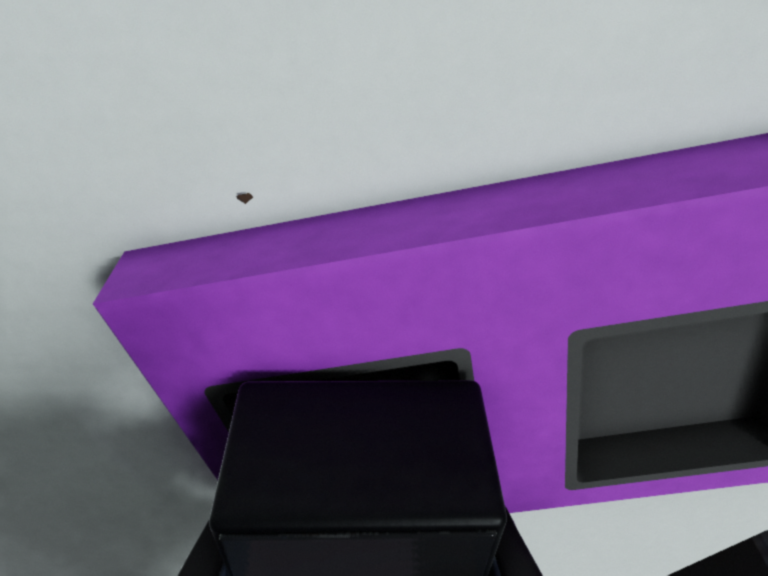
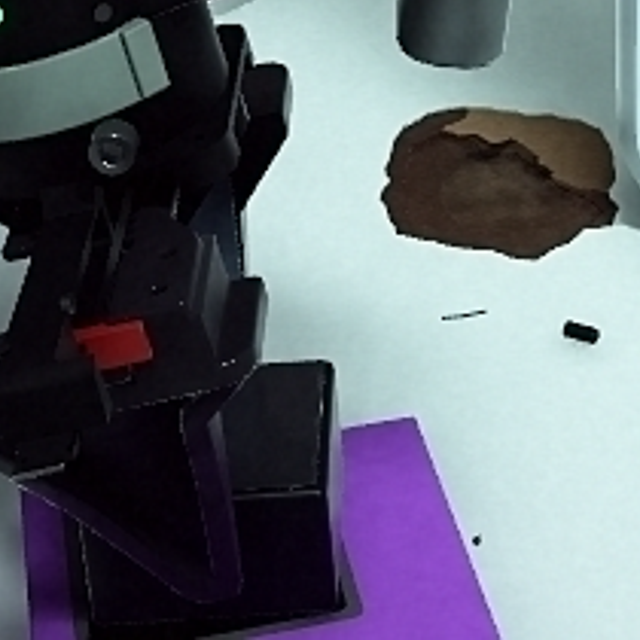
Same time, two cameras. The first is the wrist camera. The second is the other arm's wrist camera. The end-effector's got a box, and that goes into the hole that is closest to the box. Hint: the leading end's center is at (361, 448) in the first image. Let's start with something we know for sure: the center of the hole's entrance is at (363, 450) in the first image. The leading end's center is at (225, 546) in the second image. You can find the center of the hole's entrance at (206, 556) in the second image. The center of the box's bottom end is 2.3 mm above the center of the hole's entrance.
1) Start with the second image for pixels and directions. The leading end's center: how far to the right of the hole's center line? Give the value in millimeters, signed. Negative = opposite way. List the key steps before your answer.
Leading end at (225, 546), hole at (206, 556)
Gap along the axis ≈ 2.3 mm
Pushed straight in, it lands at (225, 554)
Its miss has a component of 19.4 px to the right
Scale that way ≈ 4.71 px/mm
Offset = 19.4 / 4.71 = 4.1 mm
So: 4.1
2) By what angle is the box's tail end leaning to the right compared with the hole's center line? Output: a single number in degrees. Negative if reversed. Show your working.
Leading end at (225, 546)
10 mm back along its center line: (220, 507)
If it were straight, that would be at (221, 507)
The difference has a component of 1.2 px to the left
At about 4.76 px/mm, that's 1.2 / 4.76 = 0.3 mm
Its tail end leans asin(0.3 / 10) = 2° that way, so its leading end points to the right
So: -2
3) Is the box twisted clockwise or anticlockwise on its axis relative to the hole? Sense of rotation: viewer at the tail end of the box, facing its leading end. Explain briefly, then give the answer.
Across its leading end, its midline runs from (108, 553) to (341, 538)
Matched to the hole, that would run from (108, 569) to (339, 522)
So it's rolled about 12° clockwise
So: clockwise
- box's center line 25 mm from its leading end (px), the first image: (360, 561)
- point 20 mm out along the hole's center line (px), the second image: (199, 478)
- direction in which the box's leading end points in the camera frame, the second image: [0.05, 0.93, 0.36]
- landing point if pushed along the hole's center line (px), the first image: (361, 440)
